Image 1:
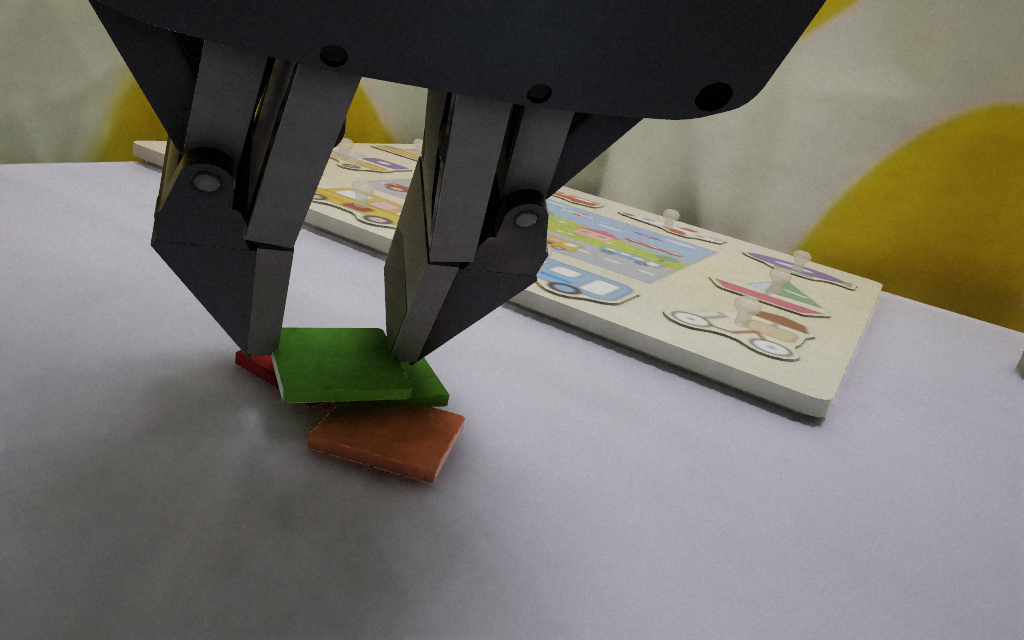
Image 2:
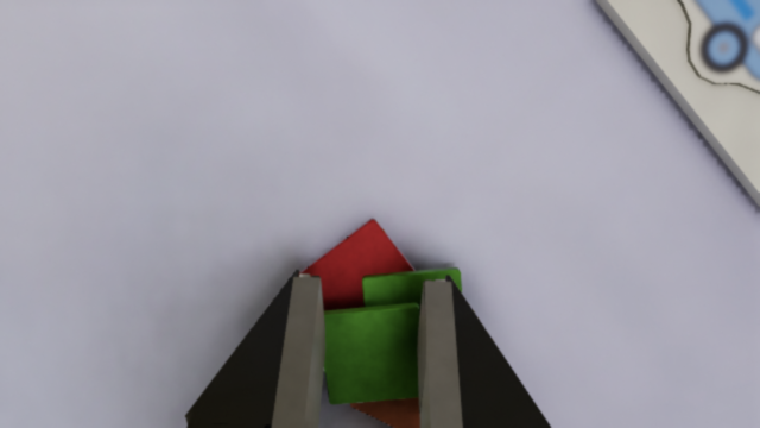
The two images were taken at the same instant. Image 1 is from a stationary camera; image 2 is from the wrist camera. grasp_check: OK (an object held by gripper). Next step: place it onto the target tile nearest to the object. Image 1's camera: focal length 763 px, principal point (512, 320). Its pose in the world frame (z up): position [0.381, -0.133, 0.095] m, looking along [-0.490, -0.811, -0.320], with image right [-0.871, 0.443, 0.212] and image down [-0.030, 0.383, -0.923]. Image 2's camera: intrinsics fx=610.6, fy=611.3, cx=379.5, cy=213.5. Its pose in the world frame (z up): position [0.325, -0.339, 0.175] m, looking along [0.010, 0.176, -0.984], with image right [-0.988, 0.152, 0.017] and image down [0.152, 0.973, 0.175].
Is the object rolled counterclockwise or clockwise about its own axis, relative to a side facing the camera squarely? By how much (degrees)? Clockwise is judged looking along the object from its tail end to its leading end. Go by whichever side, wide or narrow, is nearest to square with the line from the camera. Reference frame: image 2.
counterclockwise, 9°
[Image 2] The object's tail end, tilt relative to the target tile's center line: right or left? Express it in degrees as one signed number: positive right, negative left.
-2
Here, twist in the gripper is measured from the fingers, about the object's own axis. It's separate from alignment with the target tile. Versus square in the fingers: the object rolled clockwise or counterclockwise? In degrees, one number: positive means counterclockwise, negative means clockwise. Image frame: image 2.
7
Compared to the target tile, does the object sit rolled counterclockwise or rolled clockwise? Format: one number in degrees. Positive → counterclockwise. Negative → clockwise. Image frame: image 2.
1
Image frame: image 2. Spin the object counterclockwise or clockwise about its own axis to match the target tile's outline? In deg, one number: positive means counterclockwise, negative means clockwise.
-1
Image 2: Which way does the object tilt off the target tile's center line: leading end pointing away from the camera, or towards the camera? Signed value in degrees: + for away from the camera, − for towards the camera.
-6
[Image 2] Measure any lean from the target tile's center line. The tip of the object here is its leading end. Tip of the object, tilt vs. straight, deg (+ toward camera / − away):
6°
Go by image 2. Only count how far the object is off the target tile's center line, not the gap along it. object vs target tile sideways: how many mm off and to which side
12 mm, left
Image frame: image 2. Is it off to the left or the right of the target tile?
left
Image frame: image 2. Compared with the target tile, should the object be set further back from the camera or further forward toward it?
Further forward
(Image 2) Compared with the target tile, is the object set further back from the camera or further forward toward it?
Further back
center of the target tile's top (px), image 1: (380, 368)
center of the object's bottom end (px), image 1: (336, 368)
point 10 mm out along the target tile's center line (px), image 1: (387, 327)
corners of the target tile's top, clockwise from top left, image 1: (313, 342), (418, 347), (451, 395), (333, 393)
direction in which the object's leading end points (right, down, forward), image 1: [-0.21, 0.88, 0.42]
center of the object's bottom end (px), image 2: (373, 351)
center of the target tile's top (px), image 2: (414, 321)
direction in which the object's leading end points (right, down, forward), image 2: [0.01, -0.27, 0.96]
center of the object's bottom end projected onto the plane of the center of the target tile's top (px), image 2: (373, 347)
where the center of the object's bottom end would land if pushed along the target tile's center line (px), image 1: (334, 379)
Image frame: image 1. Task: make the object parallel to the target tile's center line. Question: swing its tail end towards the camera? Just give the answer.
no
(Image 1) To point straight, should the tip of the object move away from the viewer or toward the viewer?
toward
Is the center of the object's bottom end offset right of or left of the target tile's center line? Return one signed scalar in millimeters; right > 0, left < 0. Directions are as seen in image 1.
-9
